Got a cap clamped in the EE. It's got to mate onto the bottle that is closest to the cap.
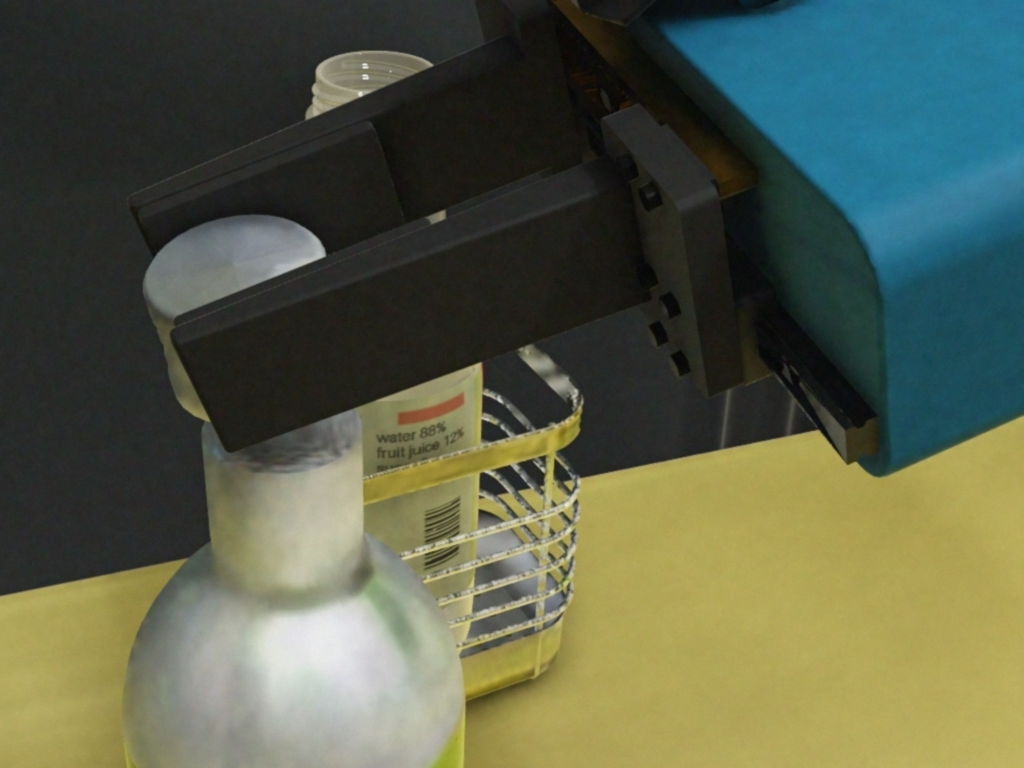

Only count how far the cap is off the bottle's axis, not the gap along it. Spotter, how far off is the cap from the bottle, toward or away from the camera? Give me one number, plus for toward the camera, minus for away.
-1 mm
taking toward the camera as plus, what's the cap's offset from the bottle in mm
-1 mm
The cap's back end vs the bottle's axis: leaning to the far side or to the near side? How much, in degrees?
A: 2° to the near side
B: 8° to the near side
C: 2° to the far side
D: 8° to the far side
B
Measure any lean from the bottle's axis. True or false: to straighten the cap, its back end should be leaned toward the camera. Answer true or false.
false
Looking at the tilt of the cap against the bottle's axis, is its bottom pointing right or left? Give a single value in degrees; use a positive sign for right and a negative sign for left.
8
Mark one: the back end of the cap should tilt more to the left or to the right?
right
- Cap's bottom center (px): (260, 371)
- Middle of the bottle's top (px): (282, 429)
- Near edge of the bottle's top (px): (285, 476)
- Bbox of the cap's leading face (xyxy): [174, 318, 346, 430]
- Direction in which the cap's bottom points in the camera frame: [0.08, 0.75, 0.65]
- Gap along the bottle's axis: 11 mm
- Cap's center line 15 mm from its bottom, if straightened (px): (256, 292)
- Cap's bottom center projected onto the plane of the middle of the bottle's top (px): (263, 426)
